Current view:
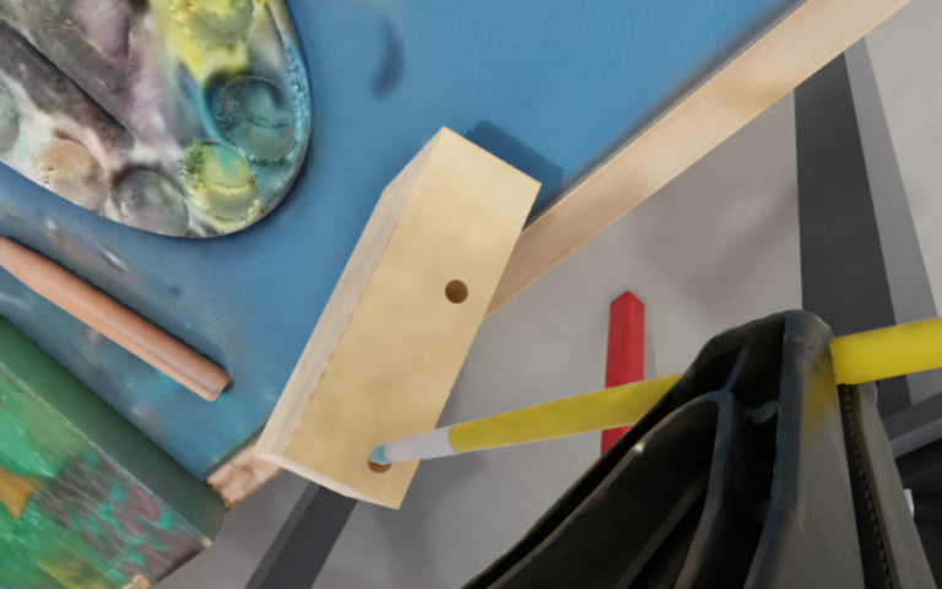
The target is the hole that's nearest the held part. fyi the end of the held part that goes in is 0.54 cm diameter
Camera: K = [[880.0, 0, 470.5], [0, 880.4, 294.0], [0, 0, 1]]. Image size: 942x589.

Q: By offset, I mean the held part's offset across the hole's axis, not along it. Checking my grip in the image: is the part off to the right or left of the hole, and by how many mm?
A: Left, 4.6 mm
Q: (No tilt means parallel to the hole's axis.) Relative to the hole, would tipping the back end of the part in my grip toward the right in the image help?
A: No
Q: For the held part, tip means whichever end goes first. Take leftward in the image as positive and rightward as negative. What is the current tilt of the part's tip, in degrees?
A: 8°
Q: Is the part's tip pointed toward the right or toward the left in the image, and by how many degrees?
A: Toward the left, 8°
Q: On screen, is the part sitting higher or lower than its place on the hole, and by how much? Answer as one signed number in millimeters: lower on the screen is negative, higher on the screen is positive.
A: +1.2 mm
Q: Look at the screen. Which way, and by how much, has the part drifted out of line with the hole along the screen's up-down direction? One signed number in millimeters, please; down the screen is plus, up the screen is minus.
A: -1.2 mm
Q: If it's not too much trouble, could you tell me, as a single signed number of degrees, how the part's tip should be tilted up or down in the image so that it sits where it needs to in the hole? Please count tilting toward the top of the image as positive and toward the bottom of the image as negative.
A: +5°
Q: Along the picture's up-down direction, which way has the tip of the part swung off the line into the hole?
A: Downward
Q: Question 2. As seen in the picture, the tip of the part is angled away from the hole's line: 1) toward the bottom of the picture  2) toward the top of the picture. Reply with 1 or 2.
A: 1
